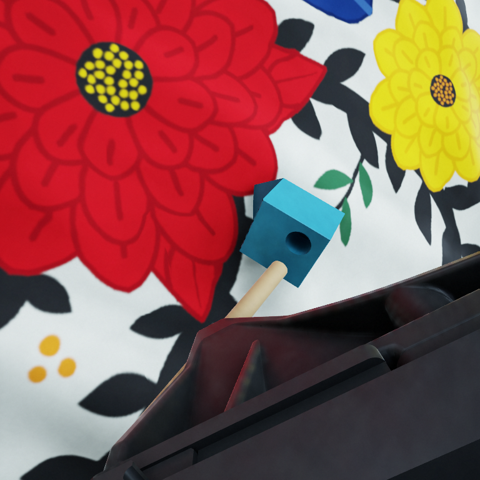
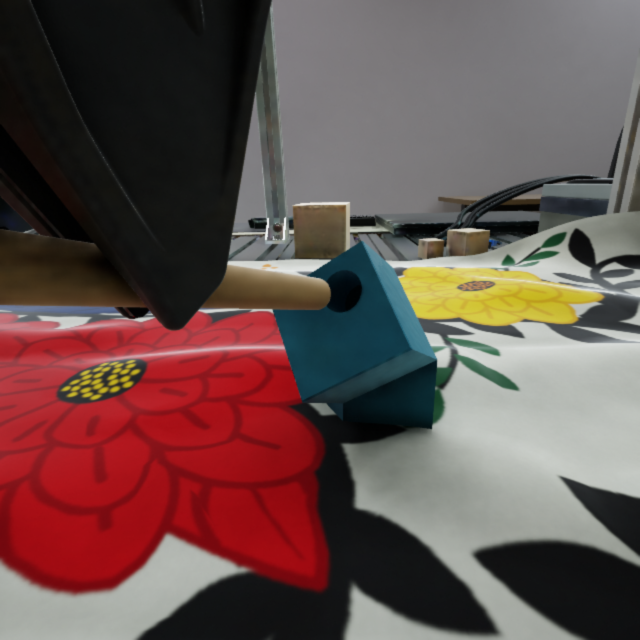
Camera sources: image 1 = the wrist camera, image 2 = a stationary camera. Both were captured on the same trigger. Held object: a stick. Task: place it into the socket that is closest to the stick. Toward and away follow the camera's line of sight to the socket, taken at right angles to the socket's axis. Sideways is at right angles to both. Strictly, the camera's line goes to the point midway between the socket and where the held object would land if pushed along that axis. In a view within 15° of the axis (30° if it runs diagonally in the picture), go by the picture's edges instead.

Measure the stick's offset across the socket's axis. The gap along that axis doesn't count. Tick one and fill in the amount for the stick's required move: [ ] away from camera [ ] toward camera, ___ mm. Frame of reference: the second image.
Away from camera, 3.4 mm

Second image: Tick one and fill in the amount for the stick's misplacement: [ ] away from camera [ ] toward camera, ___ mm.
Toward camera, 3.4 mm

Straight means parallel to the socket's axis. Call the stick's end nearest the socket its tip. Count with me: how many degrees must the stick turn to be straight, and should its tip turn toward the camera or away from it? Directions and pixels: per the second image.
5 degrees, toward the camera.

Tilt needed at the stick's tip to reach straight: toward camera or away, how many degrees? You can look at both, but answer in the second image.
Toward, 5°

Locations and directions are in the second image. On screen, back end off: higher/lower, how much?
Lower, 10°

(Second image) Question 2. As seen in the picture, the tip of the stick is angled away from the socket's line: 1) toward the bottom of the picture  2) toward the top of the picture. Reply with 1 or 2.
2

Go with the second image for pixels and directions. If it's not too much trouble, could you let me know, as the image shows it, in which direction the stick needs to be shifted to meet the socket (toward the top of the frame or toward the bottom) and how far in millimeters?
Toward the top of the frame, 3.6 mm

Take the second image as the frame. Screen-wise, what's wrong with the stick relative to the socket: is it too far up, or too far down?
It's too far down on the screen.
